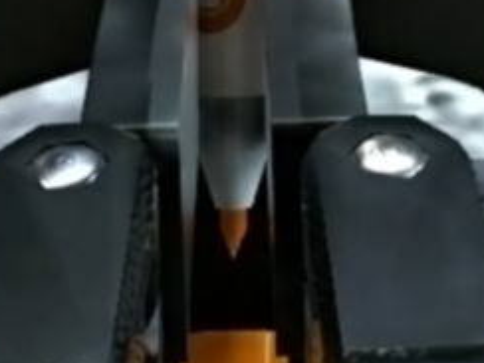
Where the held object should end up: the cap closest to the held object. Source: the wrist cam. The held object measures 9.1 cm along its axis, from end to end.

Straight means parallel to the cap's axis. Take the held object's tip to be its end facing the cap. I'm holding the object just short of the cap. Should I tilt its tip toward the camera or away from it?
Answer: Toward the camera.

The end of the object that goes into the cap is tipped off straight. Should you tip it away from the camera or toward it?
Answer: toward

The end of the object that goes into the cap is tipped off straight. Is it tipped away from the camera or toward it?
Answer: away
